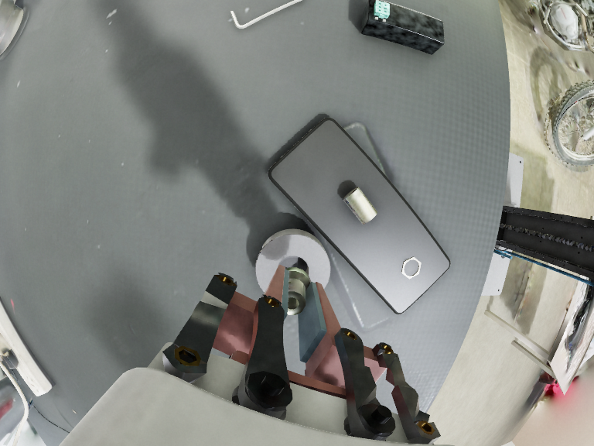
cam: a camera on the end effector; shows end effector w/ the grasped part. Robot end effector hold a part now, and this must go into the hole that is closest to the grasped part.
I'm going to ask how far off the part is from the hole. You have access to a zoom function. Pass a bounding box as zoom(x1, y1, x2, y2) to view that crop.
zoom(240, 230, 340, 330)
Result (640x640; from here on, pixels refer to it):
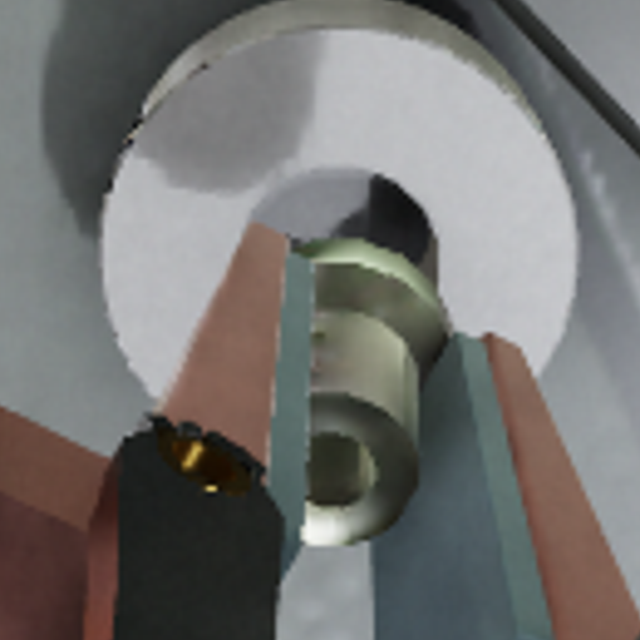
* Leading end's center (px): [340, 346]
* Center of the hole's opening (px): [338, 264]
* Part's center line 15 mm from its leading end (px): [334, 410]
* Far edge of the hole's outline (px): [341, 360]
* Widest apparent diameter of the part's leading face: 232 px
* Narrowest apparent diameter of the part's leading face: 207 px
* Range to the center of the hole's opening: 20.5 cm
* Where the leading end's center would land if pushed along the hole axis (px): [337, 252]

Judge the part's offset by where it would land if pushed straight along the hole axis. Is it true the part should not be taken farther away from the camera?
No

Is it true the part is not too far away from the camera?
Yes

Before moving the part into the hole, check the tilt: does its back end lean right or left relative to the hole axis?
Left

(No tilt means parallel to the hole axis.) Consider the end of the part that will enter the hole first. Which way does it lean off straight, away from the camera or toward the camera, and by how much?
Toward the camera, 3°

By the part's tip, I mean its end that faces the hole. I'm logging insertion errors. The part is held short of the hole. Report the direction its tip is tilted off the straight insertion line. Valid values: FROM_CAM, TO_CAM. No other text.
TO_CAM
